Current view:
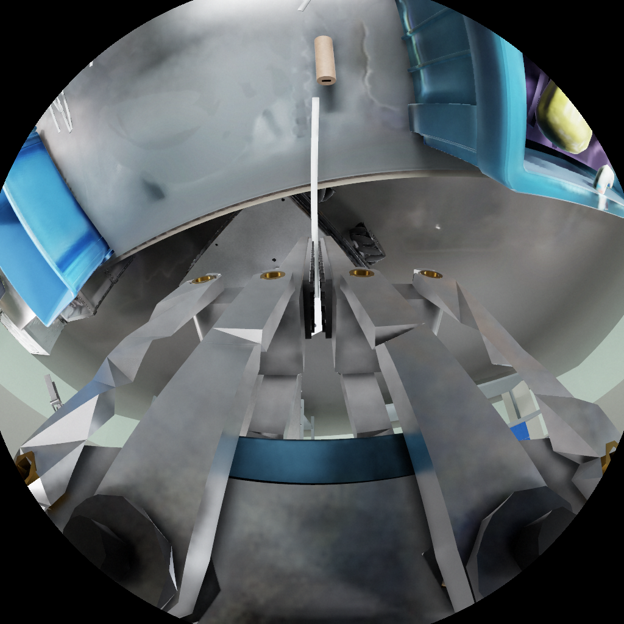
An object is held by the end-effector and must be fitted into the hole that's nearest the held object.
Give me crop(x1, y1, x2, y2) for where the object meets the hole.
crop(260, 40, 360, 140)
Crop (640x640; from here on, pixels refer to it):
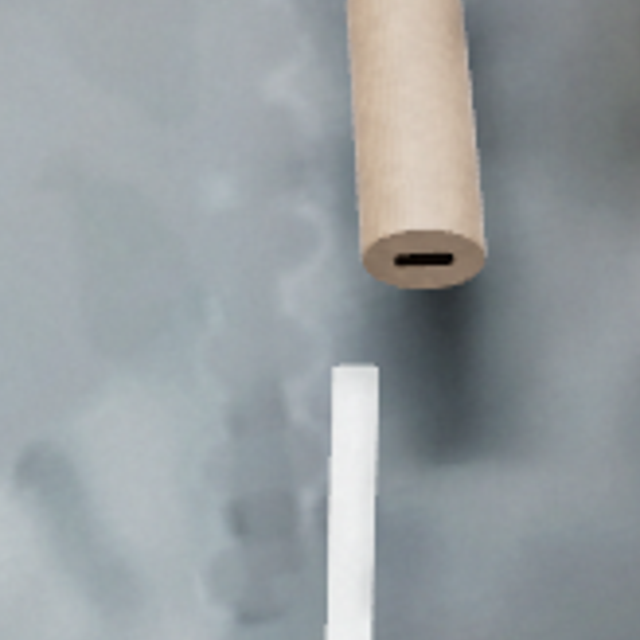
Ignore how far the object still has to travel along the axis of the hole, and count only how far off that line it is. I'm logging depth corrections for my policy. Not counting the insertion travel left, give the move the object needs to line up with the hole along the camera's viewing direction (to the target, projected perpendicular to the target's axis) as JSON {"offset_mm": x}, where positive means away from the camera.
{"offset_mm": 4.8}
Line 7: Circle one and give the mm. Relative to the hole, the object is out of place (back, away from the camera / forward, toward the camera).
Forward, toward the camera, 4.8 mm
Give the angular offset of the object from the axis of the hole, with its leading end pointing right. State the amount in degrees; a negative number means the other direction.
2
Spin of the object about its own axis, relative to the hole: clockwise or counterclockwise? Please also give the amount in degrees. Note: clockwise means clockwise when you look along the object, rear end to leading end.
Hard to tell from this view: somewhere between 11° clockwise and 23° counterclockwise. A closer look or another angle would help.
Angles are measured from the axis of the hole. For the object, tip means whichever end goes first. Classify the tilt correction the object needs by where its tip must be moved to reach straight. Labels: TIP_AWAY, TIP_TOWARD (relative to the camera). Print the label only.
TIP_AWAY
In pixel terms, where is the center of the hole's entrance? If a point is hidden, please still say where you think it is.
x=423, y=259
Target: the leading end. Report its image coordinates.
x=355, y=367
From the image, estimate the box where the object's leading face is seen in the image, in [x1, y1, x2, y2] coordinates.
[333, 365, 378, 369]
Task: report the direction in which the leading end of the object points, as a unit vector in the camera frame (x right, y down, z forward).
[-0.01, -0.79, -0.61]
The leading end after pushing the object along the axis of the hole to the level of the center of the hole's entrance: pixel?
x=349, y=232
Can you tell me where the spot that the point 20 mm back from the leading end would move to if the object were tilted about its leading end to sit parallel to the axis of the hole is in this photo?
x=365, y=573
